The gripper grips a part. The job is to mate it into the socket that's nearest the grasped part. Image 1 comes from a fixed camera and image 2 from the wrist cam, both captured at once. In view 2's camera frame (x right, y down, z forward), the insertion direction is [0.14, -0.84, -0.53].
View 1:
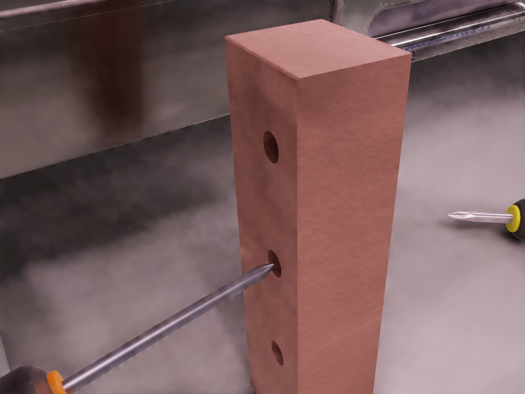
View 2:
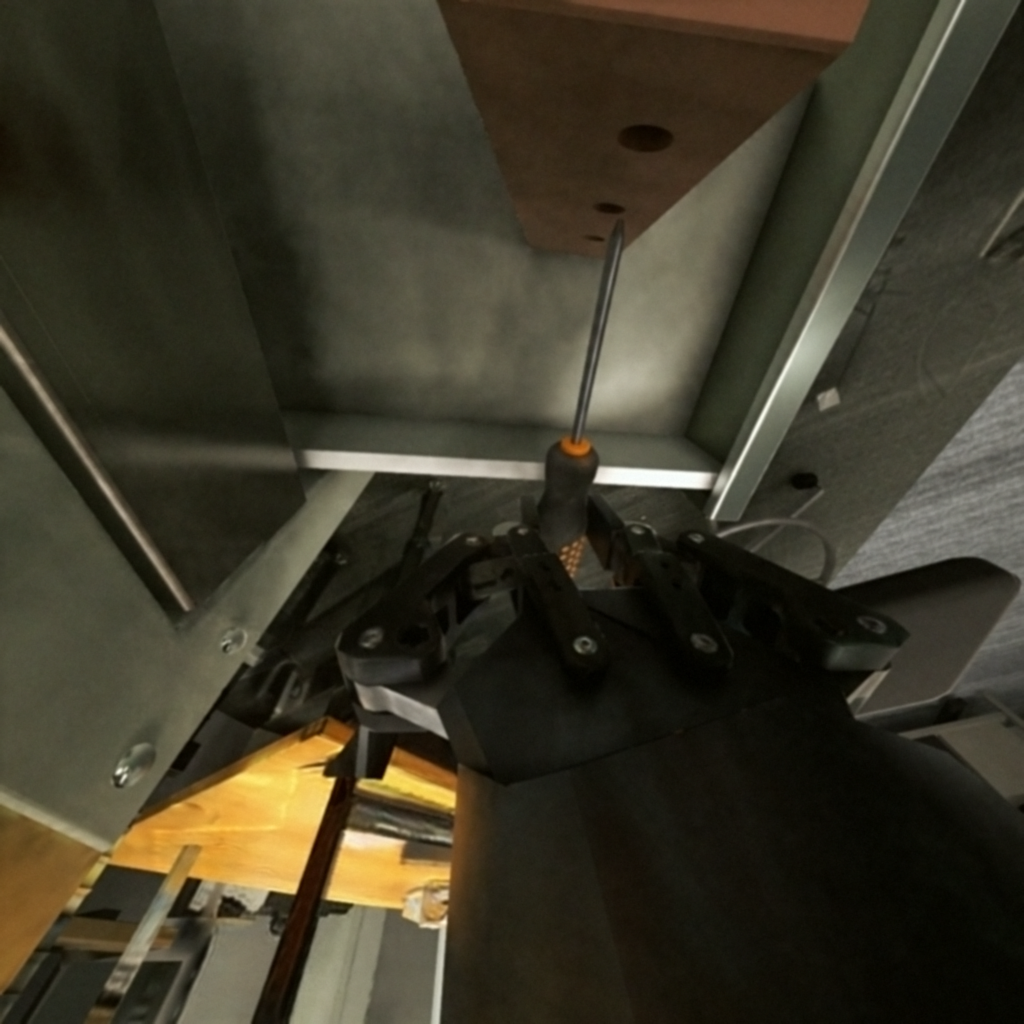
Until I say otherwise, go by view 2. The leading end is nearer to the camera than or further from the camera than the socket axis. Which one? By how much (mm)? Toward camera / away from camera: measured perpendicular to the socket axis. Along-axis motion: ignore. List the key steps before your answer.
View 2: leading end at (620, 218), socket at (608, 208)
View 1: leading end at (273, 264), socket at (274, 263)
Let g be the gap along the axis, d the offset away from view 2's camera, and s the offset to the right in view 2
s ≈ 3.9 mm
In view 2 it looks 1.7 mm out along the axis: 0.98 g + 0.21 d = 1.7
In view 1 it looks 0.2 mm across the axis (down is positive): 0.79 d + 0.61 s = 0.2
Solving: g = 2.3 mm, d = -2.8 mm
=> nearer, 2.8 mm

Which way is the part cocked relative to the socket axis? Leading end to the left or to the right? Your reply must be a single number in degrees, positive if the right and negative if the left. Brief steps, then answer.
Leading end at (620, 218)
50 mm back along its center line: (584, 396)
If it were straight, that would be at (576, 403)
The difference has a component of 6.2 px to the right
At about 2.75 px/mm, that's 6.2 / 2.75 = 2.3 mm
Its tail end leans asin(2.3 / 50) = 3° that way, so its leading end points to the left
=> -3

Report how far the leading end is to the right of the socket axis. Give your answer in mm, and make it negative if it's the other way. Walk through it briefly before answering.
Leading end at (620, 218), socket at (608, 208)
Gap along the axis ≈ 2.3 mm
Pushed straight in, it lands at (623, 207)
Its miss has a component of 14.2 px to the right
Scale that way ≈ 3.68 px/mm
Offset = 14.2 / 3.68 = 3.9 mm
=> 3.9

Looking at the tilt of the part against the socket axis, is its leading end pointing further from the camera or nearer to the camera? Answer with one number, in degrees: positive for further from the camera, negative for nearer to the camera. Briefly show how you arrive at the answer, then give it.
If it were straight, the part would be seen about 79° from end-on
It's seen about 90° from end-on
Its tail end leans 90 - 79 = 11° further from the camera, so its leading end points nearer to the camera
=> -11

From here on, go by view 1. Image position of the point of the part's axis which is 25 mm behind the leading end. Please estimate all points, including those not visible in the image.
(205, 305)

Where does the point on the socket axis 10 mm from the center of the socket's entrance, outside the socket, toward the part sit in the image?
(247, 273)

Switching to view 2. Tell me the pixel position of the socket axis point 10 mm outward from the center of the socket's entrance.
(598, 253)

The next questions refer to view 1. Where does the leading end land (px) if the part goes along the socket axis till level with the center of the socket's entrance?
(279, 262)

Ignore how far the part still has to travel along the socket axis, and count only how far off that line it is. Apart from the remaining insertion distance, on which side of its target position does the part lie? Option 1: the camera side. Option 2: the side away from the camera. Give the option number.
1

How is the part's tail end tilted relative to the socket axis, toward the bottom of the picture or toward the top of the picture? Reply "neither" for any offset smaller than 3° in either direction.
down

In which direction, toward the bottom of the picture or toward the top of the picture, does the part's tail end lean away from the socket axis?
down
